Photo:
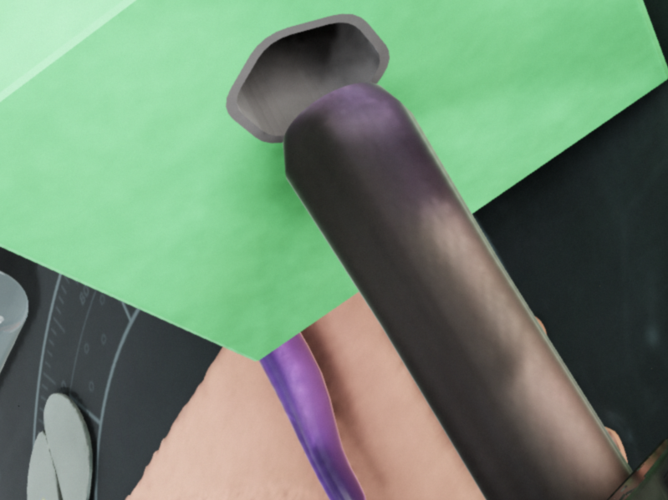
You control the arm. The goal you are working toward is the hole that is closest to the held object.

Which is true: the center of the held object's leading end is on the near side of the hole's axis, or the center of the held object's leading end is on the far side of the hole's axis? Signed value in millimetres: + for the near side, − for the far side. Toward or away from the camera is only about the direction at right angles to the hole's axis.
-2
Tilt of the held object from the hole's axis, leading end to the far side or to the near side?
Near side
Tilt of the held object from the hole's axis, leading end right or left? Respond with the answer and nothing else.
Left
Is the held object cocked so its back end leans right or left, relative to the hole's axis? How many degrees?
2° right
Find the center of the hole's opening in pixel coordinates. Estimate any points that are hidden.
[310, 81]
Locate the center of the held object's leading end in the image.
[330, 113]
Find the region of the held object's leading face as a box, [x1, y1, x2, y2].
[277, 74, 381, 150]
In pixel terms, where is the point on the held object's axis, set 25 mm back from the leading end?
[421, 260]
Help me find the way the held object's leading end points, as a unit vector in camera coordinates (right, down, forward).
[-0.50, -0.78, 0.38]
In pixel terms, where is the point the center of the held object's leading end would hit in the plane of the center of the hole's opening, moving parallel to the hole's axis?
[317, 90]
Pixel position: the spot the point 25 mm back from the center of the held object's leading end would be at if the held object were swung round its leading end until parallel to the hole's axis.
[409, 253]
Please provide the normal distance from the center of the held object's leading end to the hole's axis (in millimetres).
2
